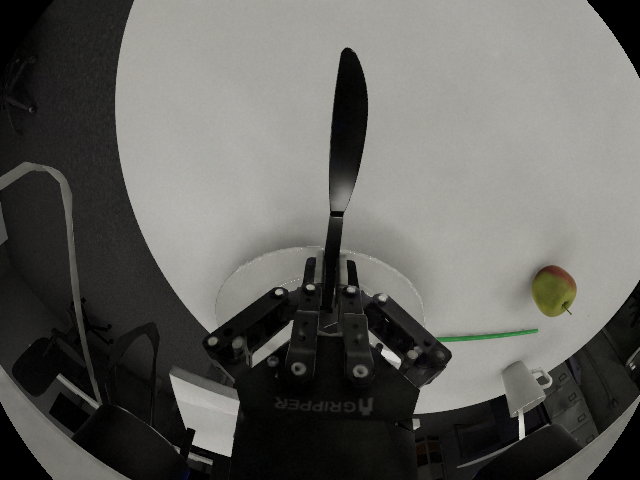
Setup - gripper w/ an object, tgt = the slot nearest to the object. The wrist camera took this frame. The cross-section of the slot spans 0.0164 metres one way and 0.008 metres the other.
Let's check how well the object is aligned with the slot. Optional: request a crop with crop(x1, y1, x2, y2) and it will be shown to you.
crop(280, 240, 380, 340)
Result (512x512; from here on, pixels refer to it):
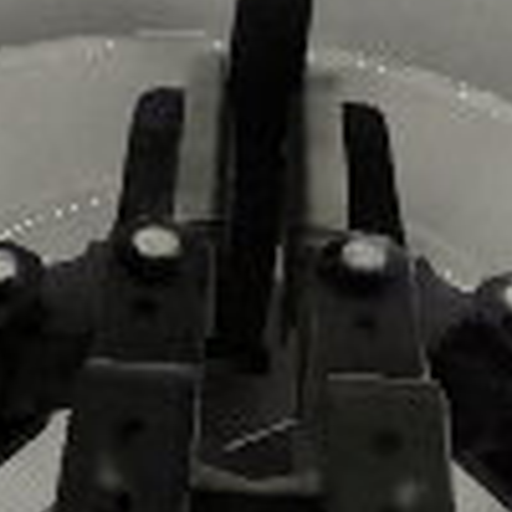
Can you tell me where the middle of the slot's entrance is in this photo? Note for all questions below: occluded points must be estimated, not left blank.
x=226, y=358
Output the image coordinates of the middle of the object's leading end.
x=227, y=352
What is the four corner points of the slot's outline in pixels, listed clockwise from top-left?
x=182, y=339, x=270, y=345, x=271, y=376, x=182, y=370
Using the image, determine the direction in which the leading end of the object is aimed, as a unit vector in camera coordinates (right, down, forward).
[-0.05, 0.71, 0.70]
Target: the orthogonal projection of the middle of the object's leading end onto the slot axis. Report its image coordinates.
x=228, y=350
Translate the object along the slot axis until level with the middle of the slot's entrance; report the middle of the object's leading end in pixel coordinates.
x=226, y=360
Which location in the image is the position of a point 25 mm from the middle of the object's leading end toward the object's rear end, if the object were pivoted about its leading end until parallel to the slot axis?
x=243, y=251
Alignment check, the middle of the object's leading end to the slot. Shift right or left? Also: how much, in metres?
0.0000 m
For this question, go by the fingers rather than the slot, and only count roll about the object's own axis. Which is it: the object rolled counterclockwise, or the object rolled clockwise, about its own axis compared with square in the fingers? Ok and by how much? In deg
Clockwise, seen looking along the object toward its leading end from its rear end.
2° counterclockwise
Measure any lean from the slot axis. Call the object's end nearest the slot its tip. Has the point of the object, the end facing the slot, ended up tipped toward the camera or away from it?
Away from it
